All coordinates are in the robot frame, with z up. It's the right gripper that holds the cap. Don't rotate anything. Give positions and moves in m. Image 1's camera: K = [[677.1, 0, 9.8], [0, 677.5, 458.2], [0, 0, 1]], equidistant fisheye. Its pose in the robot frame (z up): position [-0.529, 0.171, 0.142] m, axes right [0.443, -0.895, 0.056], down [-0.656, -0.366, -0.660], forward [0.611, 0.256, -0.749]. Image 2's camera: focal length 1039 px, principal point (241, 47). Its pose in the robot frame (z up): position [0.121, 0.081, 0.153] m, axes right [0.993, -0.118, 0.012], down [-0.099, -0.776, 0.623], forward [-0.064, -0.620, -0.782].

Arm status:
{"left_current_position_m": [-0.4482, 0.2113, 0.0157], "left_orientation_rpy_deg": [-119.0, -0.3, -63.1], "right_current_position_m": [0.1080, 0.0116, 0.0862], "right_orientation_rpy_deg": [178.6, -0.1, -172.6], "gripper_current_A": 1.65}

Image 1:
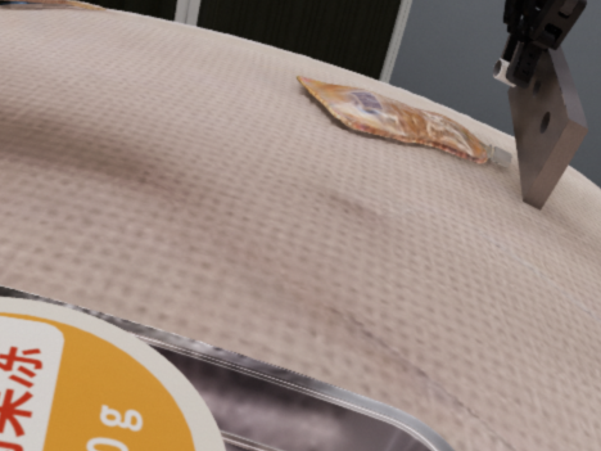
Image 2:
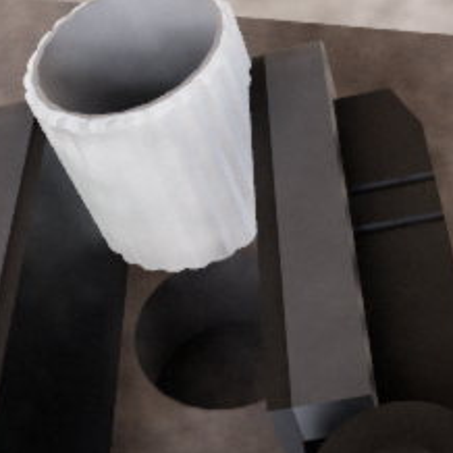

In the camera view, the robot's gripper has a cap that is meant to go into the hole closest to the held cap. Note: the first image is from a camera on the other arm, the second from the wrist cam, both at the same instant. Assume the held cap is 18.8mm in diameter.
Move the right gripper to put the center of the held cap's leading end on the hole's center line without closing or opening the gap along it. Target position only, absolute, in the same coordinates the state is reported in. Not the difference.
[0.1083, 0.0116, 0.0865]
